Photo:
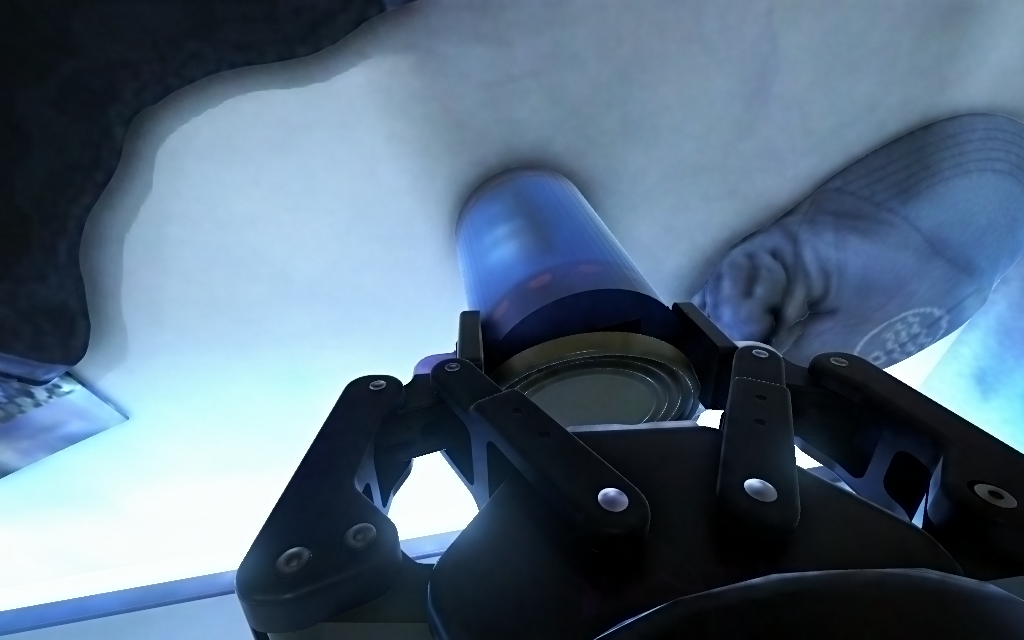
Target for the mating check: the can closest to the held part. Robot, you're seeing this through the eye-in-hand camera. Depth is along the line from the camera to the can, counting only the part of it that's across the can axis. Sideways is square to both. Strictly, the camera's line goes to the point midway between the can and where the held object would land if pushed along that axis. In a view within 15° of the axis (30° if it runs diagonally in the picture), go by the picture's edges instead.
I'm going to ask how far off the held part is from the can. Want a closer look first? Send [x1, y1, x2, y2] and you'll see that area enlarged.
[340, 100, 760, 520]
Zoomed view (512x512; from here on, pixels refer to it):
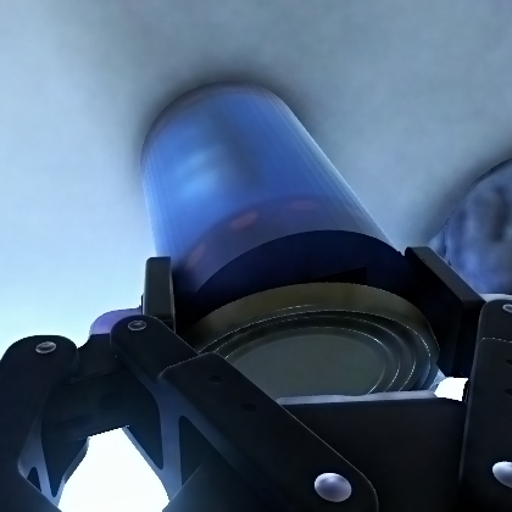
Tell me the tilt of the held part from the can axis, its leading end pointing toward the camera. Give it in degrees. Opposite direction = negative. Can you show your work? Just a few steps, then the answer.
If it were straight, the held part would be seen about 52° from end-on
It's seen about 59° from end-on
Its back end leans 59 - 52 = 7° away from the camera, so its leading end points toward the camera
Answer: 7
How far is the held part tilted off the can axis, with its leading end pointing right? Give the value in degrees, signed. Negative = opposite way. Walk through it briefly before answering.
Leading end at (297, 369)
10 mm back along its center line: (303, 401)
If it were straight, that would be at (308, 397)
The difference has a component of 6.0 px left
At about 3.75 px/mm, that's 6.0 / 3.75 = 1.6 mm
Its back end leans asin(1.6 / 10) = 9° that way, so its leading end points right
Answer: 9
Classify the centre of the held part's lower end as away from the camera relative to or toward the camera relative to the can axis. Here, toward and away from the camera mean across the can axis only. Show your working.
Leading end at (297, 369), can at (299, 336)
Gap along the axis ≈ 7.8 mm
Pushed straight on, it lands at (289, 349)
Its miss has a component of 8.2 px away from the camera
Scale that way ≈ 2.29 px/mm
Offset = 8.2 / 2.29 = 3.6 mm
Answer: Away
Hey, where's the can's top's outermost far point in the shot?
(327, 404)
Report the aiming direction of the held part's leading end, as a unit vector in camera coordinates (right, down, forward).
[-0.07, -0.73, 0.68]
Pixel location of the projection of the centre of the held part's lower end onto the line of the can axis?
(307, 356)
